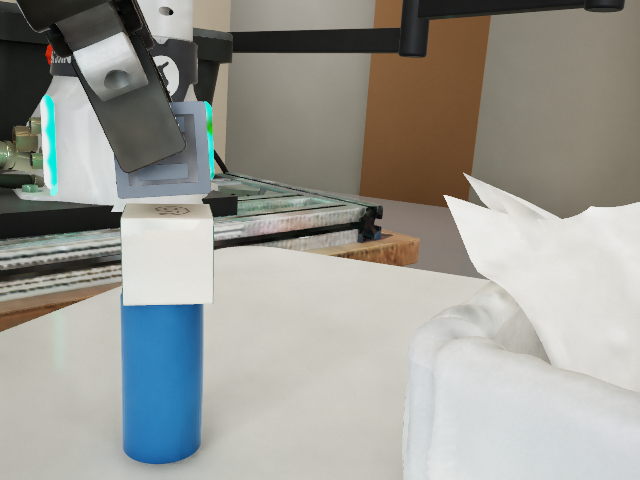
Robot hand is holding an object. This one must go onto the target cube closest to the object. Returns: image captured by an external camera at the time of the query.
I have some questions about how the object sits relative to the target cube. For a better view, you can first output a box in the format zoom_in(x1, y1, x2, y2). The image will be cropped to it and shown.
zoom_in(90, 110, 250, 270)
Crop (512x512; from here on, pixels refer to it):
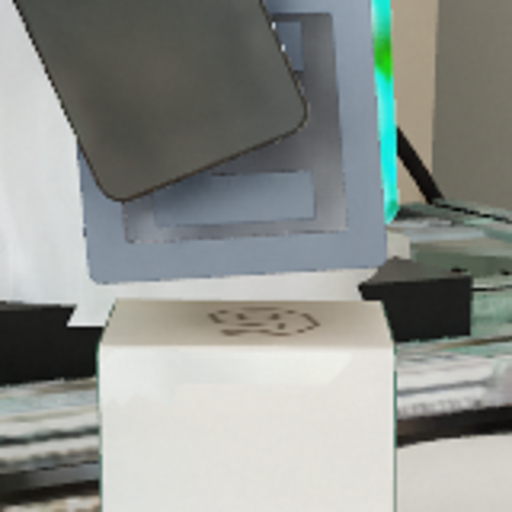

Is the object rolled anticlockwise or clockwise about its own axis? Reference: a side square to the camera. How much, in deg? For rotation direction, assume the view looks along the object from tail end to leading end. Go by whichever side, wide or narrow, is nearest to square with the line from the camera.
2° clockwise

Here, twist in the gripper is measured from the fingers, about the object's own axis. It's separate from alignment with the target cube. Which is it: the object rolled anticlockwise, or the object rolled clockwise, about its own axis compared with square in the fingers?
Anticlockwise

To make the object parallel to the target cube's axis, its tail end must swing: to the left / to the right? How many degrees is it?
5° right

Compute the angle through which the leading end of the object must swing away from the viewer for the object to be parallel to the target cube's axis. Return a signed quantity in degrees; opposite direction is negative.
4

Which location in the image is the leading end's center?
[245, 264]

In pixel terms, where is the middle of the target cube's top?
[249, 320]

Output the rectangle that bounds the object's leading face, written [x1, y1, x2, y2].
[89, 245, 389, 285]

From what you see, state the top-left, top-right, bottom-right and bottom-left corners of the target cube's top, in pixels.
[114, 293], [383, 299], [398, 348], [93, 343]

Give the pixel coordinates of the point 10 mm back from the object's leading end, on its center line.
[237, 172]

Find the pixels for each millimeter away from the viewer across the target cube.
1.7

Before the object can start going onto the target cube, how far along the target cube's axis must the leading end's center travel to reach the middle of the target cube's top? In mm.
5.6 mm

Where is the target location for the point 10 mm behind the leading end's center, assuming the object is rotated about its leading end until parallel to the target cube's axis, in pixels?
[245, 173]

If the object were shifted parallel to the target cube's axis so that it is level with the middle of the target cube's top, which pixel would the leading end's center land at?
[244, 314]
